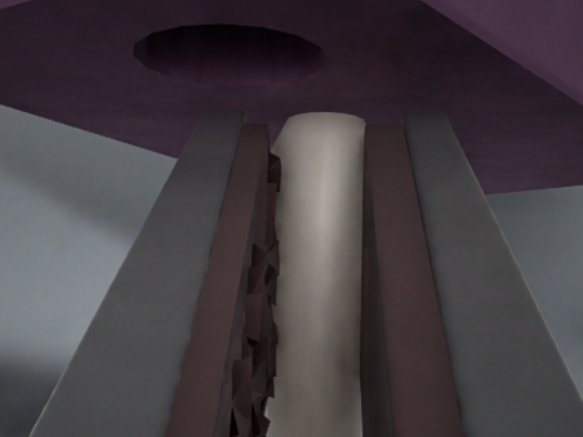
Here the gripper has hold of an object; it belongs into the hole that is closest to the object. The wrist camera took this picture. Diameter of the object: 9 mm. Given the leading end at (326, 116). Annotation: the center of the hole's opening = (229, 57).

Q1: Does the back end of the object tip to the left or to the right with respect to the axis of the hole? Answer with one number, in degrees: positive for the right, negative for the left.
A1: 0

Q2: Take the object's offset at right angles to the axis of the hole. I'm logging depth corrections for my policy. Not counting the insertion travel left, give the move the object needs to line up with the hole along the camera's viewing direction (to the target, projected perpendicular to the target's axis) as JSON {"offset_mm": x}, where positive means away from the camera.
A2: {"offset_mm": -10.7}
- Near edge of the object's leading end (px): (328, 104)
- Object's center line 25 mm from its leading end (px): (316, 407)
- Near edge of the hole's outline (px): (226, 23)
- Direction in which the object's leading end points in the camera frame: [0.03, -1.00, 0.03]
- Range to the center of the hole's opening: 9.0 cm
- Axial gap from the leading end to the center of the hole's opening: 1.5 mm
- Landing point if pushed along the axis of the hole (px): (326, 99)
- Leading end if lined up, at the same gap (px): (229, 76)
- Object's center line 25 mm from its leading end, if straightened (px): (317, 408)
